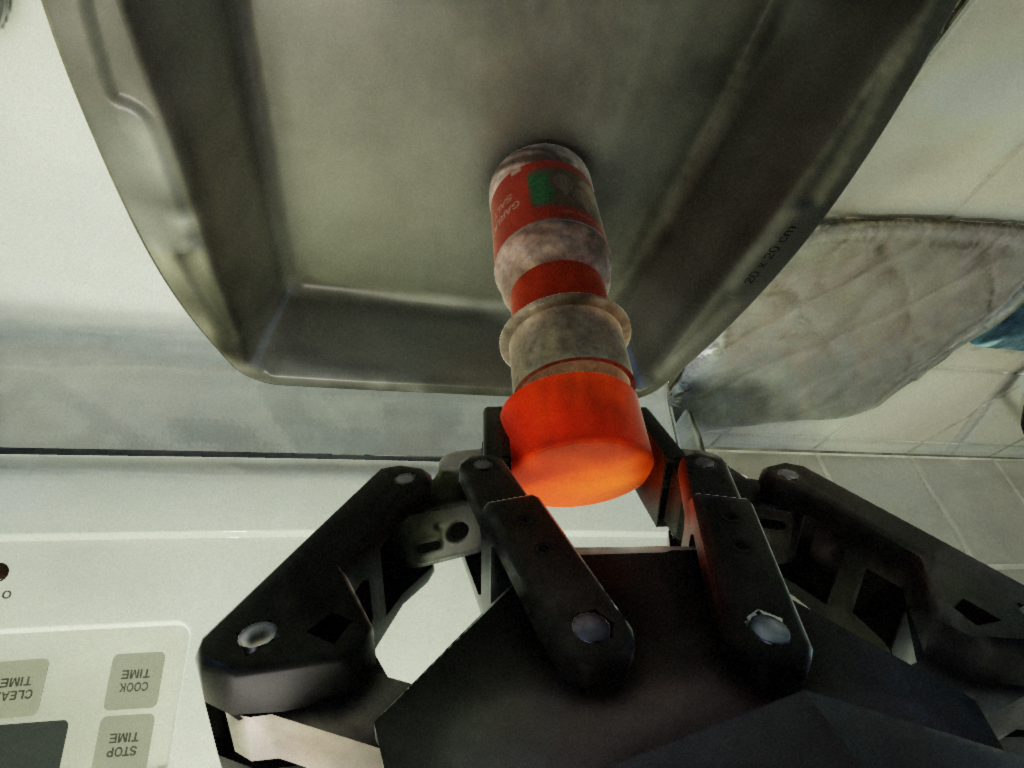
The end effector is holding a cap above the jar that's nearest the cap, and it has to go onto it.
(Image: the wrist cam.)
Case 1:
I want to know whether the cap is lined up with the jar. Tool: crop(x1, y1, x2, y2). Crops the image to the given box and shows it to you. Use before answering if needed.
crop(440, 270, 710, 540)
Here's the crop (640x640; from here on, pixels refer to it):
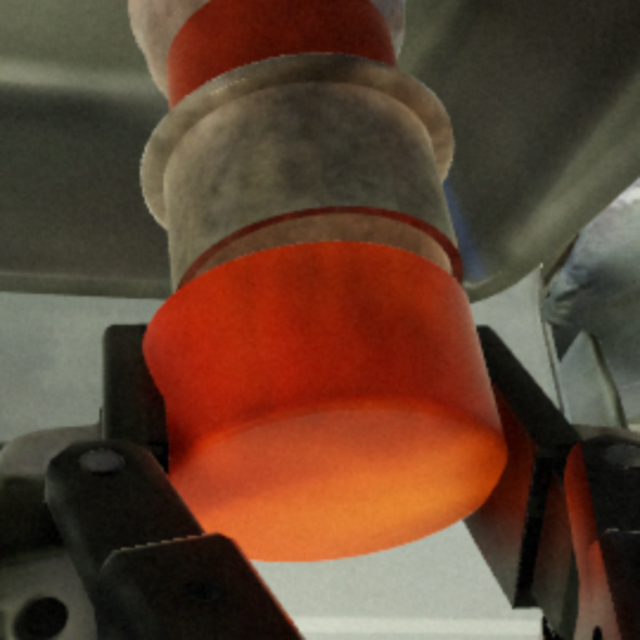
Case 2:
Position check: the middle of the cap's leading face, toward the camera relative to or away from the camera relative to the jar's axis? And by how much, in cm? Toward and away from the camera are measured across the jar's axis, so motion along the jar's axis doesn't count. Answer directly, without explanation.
Away, 0.2 cm
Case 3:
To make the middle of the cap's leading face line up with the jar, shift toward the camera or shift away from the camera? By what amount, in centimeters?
Toward, 0.2 cm
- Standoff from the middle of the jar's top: 0.5 cm
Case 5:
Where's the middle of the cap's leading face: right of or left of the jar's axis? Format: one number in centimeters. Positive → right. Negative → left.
-0.3
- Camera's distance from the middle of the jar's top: 16.3 cm
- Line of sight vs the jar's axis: 56°
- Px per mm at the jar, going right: 7.6
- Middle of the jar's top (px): (318, 297)
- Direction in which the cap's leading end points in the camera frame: [-0.07, -0.80, 0.59]
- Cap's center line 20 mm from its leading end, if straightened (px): (328, 475)
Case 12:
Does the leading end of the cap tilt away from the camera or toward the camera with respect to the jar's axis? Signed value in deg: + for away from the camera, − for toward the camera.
0
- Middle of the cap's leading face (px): (305, 339)
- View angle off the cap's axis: 58°
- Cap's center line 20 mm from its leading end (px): (327, 475)
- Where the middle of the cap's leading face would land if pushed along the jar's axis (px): (300, 310)
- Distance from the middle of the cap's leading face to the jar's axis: 0.4 cm
